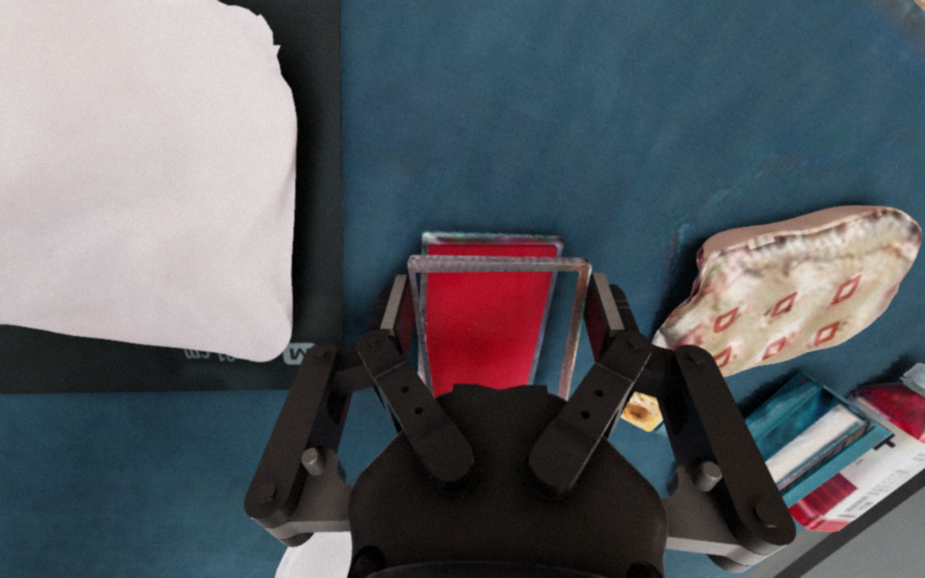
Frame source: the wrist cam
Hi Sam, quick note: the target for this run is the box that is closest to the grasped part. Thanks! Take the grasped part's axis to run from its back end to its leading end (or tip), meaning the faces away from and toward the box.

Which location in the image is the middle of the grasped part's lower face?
(497, 357)
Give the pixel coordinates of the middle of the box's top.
(484, 333)
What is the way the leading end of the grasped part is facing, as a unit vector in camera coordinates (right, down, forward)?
[0.05, -0.58, 0.81]
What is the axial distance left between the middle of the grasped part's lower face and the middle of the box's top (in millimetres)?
28 mm
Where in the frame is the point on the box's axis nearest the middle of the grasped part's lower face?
(496, 363)
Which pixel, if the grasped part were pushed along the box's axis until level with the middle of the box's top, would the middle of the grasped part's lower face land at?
(485, 328)
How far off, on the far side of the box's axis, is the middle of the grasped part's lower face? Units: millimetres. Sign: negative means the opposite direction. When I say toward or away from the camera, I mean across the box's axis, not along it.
-3
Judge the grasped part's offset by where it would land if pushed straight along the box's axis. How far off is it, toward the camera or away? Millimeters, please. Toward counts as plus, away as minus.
+3 mm
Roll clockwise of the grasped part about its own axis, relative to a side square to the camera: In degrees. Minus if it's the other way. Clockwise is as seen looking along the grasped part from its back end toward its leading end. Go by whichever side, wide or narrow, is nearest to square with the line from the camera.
2
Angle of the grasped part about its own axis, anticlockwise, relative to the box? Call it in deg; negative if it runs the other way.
8
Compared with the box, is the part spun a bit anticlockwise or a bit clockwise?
anticlockwise
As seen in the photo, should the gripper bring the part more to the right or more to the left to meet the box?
It should bring it more to the left.
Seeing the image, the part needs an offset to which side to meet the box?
The left
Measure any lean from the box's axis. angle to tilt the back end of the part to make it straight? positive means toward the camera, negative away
+2°
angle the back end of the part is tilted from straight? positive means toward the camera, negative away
-2°
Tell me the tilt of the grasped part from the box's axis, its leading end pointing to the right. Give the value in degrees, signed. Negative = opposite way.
15
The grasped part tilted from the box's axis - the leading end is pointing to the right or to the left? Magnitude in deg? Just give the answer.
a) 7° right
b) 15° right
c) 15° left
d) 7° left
b
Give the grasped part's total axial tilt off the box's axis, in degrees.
15°
